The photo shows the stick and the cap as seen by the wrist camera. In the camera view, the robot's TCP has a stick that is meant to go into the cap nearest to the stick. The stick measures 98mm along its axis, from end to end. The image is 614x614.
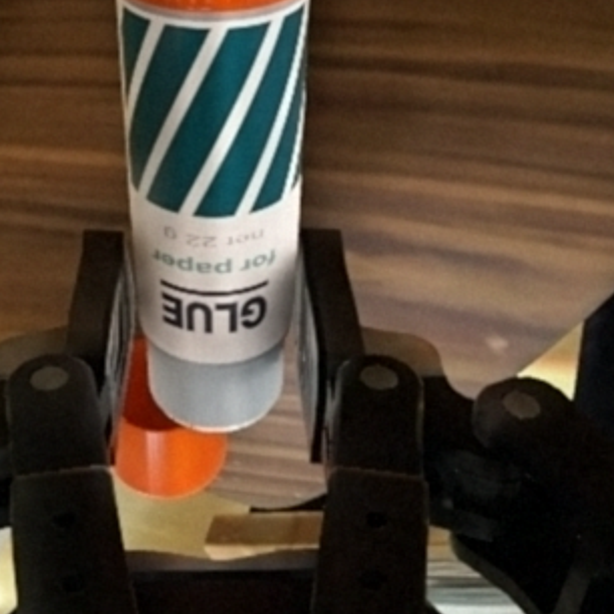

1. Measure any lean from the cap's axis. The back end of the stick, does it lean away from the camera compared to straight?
Yes
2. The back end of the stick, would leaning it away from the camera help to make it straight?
No
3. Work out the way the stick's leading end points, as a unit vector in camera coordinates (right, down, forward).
[0.01, 0.67, 0.75]
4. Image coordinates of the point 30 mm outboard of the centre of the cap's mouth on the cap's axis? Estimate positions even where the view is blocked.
[158, 277]
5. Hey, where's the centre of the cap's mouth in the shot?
[163, 380]
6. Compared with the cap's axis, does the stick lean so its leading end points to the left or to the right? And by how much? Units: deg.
1 degree right
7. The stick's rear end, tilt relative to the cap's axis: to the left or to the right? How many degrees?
1 degree left
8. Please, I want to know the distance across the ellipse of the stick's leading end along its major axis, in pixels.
121
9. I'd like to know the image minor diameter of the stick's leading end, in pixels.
86
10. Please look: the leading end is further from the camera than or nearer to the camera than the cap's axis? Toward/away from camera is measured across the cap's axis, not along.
Nearer
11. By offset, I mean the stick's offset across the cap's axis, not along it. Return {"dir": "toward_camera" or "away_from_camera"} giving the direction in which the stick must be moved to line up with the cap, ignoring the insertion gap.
{"dir": "away_from_camera"}
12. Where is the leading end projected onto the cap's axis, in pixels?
[160, 324]
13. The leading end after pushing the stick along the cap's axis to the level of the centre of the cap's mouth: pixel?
[215, 445]
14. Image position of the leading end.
[216, 391]
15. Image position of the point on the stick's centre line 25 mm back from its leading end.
[214, 287]
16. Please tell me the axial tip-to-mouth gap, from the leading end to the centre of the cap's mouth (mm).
17
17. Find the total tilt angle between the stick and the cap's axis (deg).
6
